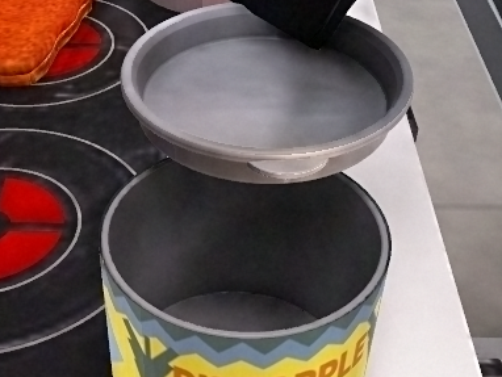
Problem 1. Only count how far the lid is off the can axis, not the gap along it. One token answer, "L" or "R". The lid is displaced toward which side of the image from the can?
R
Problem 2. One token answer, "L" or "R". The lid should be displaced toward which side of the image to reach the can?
L
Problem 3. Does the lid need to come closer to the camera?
Yes.
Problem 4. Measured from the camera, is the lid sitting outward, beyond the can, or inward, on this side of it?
Outward
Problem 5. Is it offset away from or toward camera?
Away
